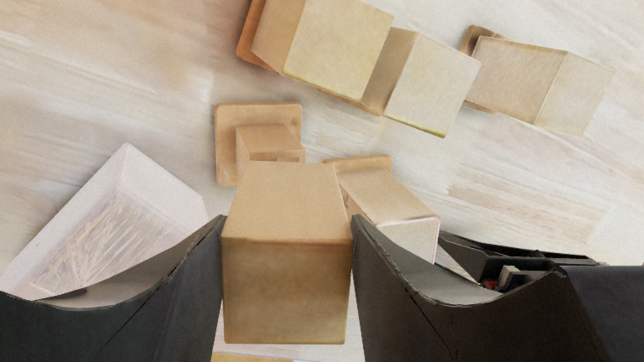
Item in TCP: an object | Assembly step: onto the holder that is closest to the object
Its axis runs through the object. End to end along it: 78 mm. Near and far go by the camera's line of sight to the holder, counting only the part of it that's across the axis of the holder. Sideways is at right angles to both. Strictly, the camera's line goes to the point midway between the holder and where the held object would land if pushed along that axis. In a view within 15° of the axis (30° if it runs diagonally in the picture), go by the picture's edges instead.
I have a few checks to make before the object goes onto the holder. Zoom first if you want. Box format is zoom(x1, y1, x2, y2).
zoom(200, 80, 470, 350)
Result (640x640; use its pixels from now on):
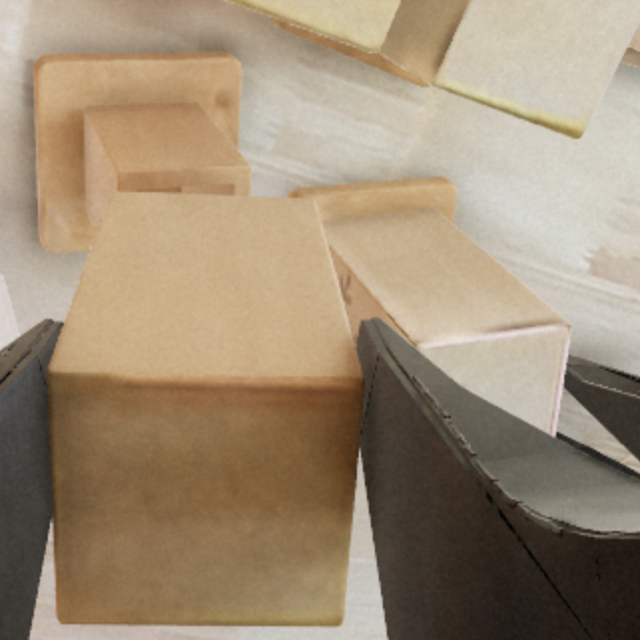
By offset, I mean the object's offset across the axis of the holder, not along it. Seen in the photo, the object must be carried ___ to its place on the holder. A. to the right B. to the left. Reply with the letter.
A
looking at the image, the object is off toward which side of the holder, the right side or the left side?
the left side
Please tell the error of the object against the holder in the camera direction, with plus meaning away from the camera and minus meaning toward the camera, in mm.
+2.4 mm
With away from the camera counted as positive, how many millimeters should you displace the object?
-2.4 mm
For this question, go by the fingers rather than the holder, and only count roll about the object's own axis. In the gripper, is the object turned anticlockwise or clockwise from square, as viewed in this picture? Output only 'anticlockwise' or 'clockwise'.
clockwise
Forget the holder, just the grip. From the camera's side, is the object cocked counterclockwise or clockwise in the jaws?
clockwise
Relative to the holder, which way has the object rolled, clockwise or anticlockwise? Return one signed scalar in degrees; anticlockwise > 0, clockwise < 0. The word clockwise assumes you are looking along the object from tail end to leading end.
0.0
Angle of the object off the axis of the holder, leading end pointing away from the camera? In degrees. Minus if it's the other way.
+10.6
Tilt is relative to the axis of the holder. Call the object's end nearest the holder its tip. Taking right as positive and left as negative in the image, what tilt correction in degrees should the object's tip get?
-11.7°
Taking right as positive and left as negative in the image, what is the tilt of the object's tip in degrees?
11.7°
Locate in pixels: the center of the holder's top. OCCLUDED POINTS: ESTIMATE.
(185, 230)
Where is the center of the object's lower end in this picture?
(211, 289)
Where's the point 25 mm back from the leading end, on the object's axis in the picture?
(210, 341)
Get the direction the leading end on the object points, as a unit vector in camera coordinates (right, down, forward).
[-0.06, -0.35, 0.93]
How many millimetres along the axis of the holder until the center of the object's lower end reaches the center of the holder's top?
25.1 mm
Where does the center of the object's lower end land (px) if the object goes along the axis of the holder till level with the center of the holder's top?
(184, 241)
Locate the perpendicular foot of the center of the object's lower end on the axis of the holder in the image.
(212, 277)
